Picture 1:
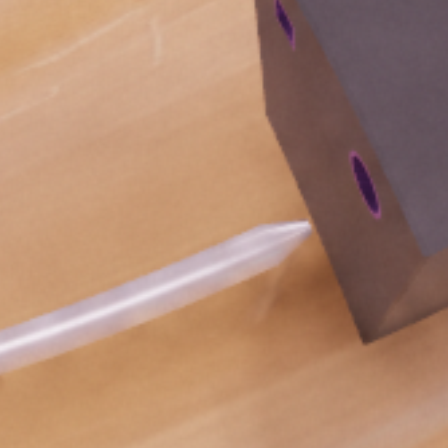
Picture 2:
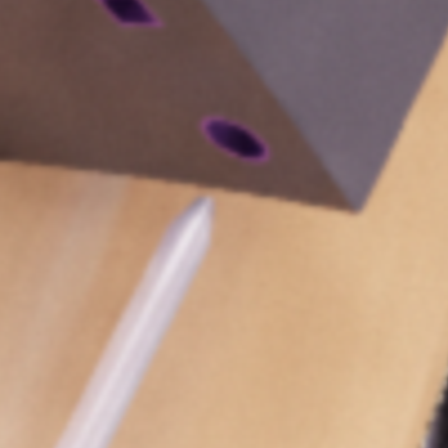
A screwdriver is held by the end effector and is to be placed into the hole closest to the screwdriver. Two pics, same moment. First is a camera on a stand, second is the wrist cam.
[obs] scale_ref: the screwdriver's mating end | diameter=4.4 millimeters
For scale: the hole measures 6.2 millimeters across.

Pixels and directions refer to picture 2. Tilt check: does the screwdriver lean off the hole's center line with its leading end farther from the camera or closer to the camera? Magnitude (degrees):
Closer, 2 deg
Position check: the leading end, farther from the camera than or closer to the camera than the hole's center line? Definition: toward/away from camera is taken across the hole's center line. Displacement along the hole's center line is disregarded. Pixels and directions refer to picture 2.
Farther
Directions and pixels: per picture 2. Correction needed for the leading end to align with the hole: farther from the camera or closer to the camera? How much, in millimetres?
Closer, 1.7 mm
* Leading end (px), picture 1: (309, 226)
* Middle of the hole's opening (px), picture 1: (365, 184)
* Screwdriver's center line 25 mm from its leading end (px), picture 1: (80, 323)
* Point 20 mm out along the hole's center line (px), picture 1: (180, 260)
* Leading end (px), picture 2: (207, 199)
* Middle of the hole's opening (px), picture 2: (235, 140)
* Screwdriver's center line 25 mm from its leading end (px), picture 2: (100, 410)
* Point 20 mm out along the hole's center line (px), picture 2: (151, 300)
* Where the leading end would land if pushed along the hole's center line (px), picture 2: (234, 147)
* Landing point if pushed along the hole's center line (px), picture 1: (370, 200)
